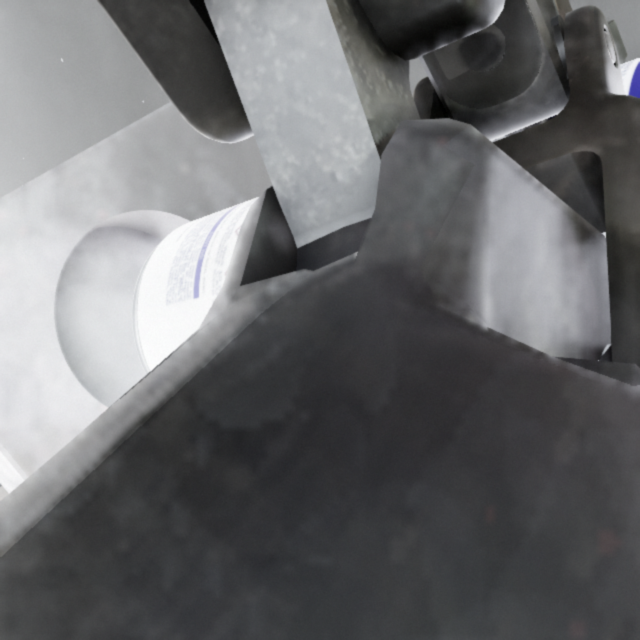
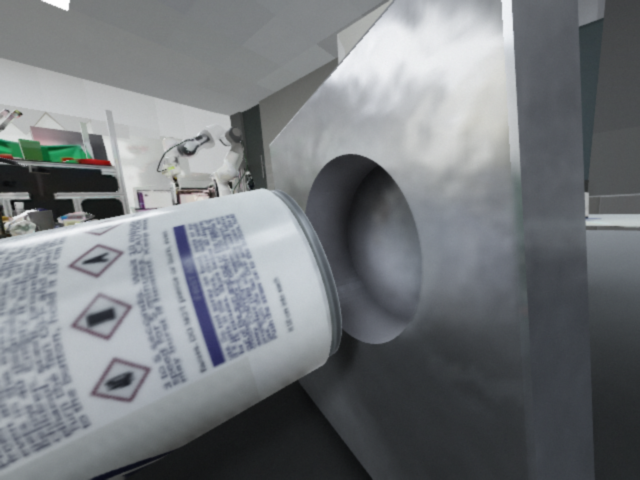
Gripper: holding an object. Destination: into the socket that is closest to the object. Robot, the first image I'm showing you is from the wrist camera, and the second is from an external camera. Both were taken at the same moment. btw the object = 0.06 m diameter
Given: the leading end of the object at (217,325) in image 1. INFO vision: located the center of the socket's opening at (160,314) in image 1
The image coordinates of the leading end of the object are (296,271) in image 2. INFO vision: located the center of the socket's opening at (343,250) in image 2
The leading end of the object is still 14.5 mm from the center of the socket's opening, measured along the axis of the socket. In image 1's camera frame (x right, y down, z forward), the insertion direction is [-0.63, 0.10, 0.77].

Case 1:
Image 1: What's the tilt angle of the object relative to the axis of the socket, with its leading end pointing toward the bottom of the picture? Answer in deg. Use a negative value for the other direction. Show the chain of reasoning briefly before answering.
Leading end at (217,325)
10 mm back along its center line: (240,320)
If it were straight, that would be at (236,322)
The difference has a component of 0.6 px toward the top of the picture
At about 3.61 px/mm, that's 0.6 / 3.61 = 0.2 mm
Its tail end leans asin(0.2 / 10) = 1° that way, so its leading end points toward the bottom of the picture
So: +1
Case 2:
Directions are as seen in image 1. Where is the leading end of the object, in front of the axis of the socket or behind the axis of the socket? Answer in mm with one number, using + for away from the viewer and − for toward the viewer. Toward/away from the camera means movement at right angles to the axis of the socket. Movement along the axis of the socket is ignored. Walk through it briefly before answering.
Image 1: leading end at (217,325), socket at (160,314)
Image 2: leading end at (296,271), socket at (343,250)
Let g be the gap along the axis, d the offset away from image 1's camera, and s the offset downward in image 1
s ≈ 6.3 mm
In image 1 it looks 14.9 mm out along the axis: 0.46 g + 0.89 d - 0.03 s = 14.9
In image 2 it looks 17.9 mm out along the axis: 0.83 g + 0.31 d + 0.46 s = 17.9
Solving: g = 14.6 mm, d = 9.4 mm
So: +9.4
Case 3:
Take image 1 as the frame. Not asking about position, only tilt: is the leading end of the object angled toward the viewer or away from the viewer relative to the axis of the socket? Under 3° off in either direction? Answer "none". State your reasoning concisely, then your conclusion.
If it were straight, the object would be seen about 32° from end-on
It's seen about 41° from end-on
Its tail end leans 41 - 32 = 9° away from the viewer, so its leading end points toward the viewer
So: Toward
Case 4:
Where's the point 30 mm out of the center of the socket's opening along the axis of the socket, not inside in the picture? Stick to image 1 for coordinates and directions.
(213,302)
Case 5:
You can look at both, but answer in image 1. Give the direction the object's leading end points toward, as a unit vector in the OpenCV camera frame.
[-0.74, 0.14, 0.66]
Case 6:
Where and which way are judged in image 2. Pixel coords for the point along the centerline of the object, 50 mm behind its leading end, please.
(123,335)
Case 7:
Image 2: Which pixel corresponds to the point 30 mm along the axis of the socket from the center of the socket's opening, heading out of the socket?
(256,266)
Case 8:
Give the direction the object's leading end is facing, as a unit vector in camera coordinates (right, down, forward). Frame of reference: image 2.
[0.87, -0.28, 0.42]
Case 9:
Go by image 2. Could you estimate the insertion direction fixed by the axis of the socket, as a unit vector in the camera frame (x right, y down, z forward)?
[0.87, -0.13, 0.48]
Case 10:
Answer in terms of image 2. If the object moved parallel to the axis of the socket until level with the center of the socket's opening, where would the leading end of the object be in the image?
(331,264)
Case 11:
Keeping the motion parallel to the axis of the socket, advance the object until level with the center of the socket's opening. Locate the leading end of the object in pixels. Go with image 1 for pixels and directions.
(192,329)
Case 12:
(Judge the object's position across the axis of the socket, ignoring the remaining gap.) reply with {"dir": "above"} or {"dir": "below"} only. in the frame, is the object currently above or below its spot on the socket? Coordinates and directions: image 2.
{"dir": "below"}
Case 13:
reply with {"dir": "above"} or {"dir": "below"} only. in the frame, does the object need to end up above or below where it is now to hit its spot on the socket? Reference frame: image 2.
{"dir": "above"}
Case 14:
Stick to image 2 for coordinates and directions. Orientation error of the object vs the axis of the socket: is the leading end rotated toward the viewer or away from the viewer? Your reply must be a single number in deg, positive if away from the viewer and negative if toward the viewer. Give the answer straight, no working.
-5
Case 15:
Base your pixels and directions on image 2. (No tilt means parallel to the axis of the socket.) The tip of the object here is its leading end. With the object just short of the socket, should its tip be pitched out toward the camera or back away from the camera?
Back away from the camera
